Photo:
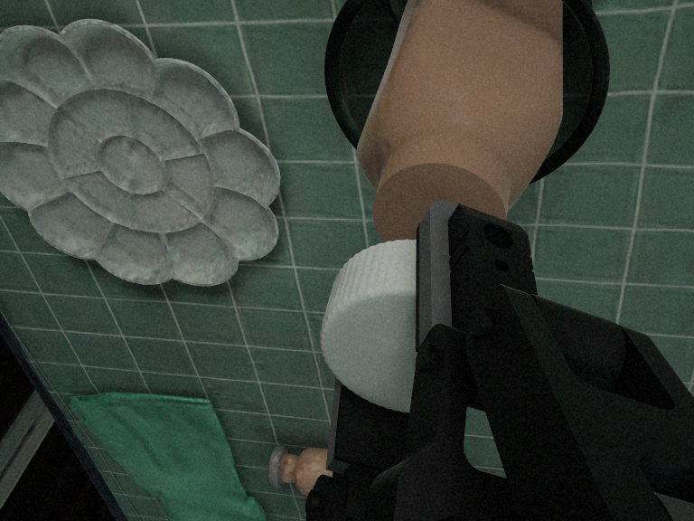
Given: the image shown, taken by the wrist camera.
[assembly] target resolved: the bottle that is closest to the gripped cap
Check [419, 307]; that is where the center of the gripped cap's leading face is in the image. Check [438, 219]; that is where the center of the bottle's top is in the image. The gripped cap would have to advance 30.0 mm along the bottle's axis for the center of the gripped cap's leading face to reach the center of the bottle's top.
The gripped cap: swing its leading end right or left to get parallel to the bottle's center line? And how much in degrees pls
Right, 1°

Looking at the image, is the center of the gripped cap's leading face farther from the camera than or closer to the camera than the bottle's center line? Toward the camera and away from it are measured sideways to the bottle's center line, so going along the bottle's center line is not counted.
Farther

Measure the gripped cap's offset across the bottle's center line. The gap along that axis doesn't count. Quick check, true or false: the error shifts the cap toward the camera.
False

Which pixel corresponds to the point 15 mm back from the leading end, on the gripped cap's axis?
[410, 355]

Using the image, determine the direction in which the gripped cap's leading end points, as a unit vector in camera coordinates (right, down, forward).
[0.20, -0.65, 0.73]

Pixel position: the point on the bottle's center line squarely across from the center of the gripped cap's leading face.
[422, 301]

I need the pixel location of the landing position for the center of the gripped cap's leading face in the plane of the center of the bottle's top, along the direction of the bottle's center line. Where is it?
[435, 224]

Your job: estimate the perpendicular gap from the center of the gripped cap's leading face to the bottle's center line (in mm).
2 mm
